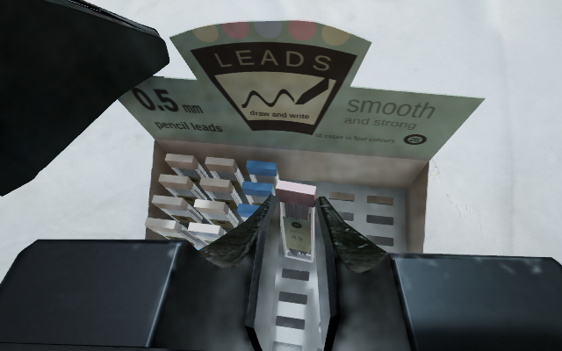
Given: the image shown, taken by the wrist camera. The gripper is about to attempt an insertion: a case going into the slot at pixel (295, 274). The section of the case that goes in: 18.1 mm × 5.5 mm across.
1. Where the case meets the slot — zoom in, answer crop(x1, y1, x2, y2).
crop(250, 190, 370, 310)
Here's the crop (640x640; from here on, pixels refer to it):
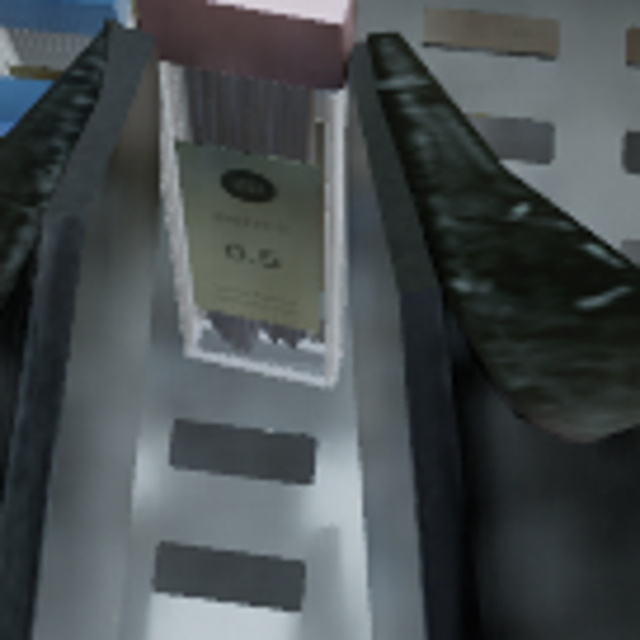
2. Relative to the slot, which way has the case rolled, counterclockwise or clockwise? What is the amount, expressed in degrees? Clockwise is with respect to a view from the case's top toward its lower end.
clockwise, 6°
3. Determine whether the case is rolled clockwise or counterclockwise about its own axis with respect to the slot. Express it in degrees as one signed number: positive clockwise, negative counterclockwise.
6
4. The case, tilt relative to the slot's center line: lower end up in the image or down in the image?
down
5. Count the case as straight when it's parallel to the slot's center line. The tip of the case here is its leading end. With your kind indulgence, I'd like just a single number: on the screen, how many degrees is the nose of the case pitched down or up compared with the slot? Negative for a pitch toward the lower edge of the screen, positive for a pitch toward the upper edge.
-15°
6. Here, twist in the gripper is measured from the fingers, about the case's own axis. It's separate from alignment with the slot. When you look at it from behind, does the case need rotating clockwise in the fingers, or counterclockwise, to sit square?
counterclockwise
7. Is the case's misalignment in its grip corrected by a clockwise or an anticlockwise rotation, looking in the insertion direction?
Anticlockwise
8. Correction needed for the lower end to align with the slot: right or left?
left
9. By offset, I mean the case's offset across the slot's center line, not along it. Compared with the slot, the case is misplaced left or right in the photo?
Right
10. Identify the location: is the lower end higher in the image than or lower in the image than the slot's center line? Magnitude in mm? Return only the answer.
higher, 10 mm
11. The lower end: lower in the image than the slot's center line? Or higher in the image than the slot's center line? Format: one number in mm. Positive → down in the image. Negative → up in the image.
-10
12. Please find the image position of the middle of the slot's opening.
(242, 452)
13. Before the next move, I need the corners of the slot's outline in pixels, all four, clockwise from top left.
(172, 417), (319, 435), (314, 487), (166, 468)
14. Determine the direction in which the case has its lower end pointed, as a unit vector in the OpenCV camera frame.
[0.07, 0.63, 0.78]
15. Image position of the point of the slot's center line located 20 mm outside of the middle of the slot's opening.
(235, 430)
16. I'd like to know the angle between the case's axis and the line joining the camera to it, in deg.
24°
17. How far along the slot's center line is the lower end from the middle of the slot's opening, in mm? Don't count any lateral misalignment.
Unclear from nearly end-on: about 4 to 27 mm. A look from the side would settle it.
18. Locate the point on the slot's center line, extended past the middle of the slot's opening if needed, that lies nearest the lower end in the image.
(240, 444)
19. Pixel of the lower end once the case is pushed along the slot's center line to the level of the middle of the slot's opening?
(265, 363)
